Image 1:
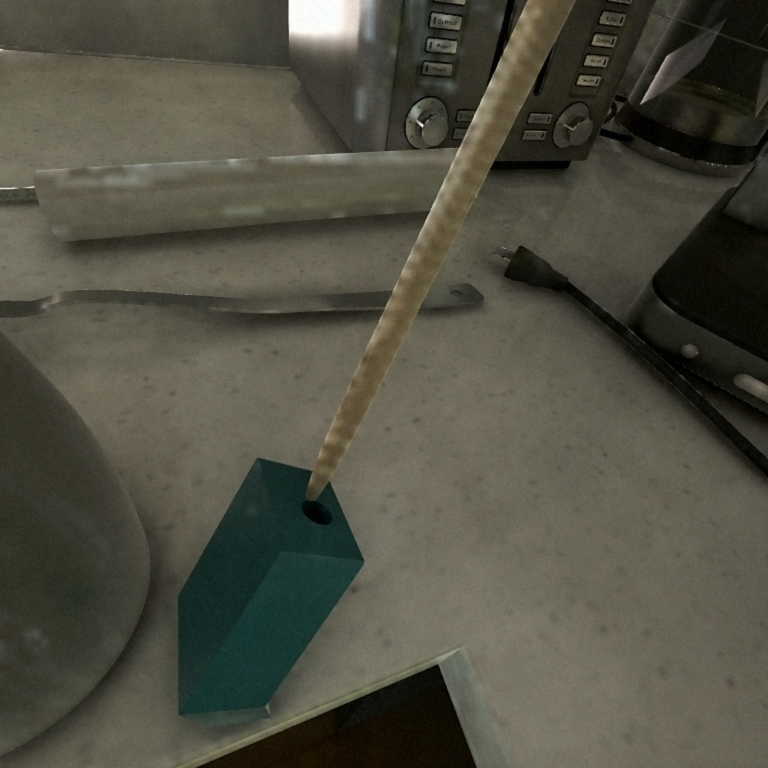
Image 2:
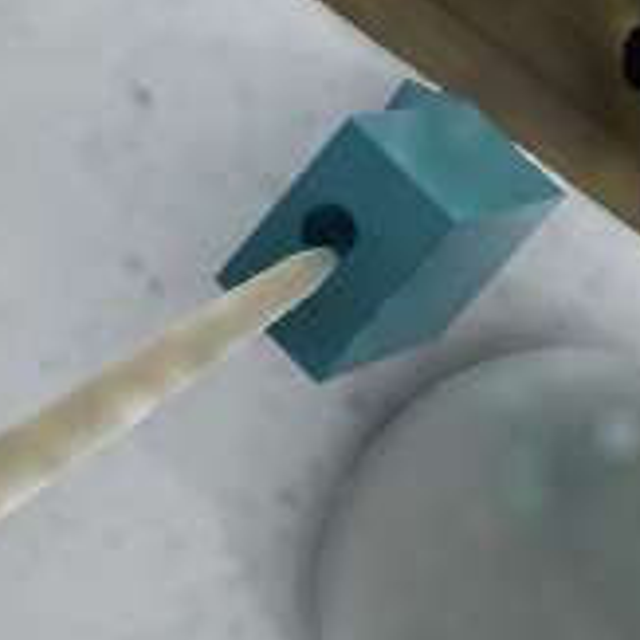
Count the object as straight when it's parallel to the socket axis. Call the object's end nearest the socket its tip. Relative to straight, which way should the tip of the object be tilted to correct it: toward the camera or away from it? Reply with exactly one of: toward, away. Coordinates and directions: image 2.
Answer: toward
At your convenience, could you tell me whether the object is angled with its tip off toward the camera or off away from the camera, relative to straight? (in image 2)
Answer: Away
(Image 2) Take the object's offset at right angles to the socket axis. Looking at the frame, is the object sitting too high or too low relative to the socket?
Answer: Too low
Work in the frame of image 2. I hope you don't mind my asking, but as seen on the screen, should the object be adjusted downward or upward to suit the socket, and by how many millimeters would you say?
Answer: Upward, 3.0 mm
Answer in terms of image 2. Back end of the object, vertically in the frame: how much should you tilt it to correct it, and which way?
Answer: 5°, up
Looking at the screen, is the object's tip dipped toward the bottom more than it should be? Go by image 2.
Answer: No
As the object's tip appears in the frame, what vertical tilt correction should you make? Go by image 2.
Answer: Tip tilted down
